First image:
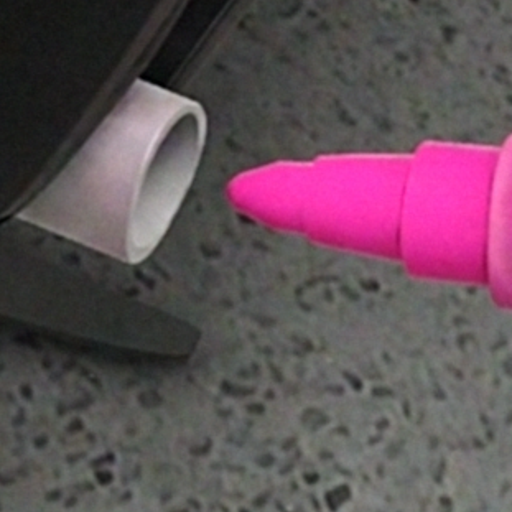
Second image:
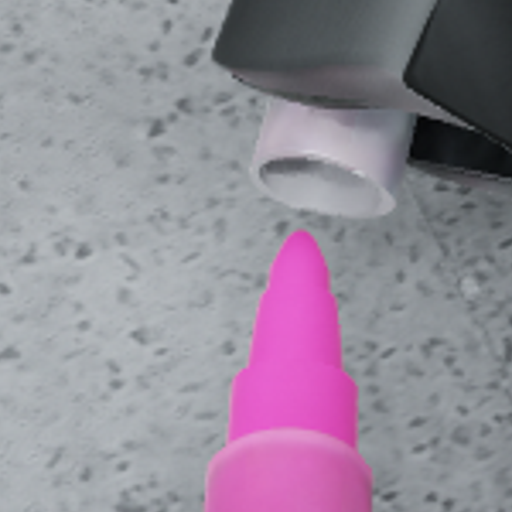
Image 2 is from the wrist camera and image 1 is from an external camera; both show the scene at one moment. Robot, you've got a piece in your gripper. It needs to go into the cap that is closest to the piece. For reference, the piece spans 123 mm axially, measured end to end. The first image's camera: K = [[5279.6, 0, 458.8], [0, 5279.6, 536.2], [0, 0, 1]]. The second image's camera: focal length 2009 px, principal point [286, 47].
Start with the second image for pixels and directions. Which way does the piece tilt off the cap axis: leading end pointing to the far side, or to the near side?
far side

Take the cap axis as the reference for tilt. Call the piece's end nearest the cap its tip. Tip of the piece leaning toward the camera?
No

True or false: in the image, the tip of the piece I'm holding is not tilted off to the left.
False

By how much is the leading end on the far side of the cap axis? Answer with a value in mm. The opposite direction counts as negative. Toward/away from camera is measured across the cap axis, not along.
-2.3

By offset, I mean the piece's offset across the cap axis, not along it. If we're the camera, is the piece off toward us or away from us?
toward us
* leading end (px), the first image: [227, 191]
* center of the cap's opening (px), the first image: [165, 179]
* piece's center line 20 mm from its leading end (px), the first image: [452, 213]
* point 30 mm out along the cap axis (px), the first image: [479, 308]
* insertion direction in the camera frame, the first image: [-0.90, -0.38, 0.21]
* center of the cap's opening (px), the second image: [319, 186]
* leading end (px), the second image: [301, 232]
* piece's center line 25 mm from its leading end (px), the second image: [290, 467]
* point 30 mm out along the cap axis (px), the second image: [246, 476]
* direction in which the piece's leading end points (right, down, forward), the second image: [0.04, -0.78, 0.62]
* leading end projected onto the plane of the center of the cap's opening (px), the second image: [315, 176]
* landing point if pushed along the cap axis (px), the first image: [164, 165]

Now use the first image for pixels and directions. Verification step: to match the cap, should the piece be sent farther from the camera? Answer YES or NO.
YES
